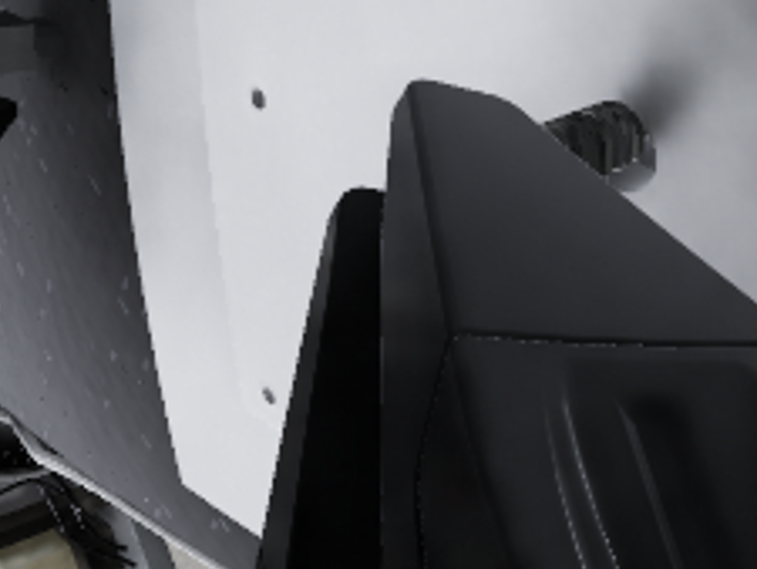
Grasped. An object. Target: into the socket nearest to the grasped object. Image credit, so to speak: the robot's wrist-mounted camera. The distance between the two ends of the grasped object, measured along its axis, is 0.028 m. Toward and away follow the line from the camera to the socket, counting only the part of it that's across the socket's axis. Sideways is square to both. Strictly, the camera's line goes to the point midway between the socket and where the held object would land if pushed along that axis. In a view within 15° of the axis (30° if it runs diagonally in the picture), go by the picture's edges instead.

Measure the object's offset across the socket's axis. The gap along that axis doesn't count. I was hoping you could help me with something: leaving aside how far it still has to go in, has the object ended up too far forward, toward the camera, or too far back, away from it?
forward
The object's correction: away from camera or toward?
Away from the camera.
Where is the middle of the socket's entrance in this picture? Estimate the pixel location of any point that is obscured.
(622, 157)
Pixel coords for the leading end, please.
(615, 133)
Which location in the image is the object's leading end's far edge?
(590, 146)
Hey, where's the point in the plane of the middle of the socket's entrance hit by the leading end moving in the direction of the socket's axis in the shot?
(628, 127)
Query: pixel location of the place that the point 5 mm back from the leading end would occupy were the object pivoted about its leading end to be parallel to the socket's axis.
(593, 144)
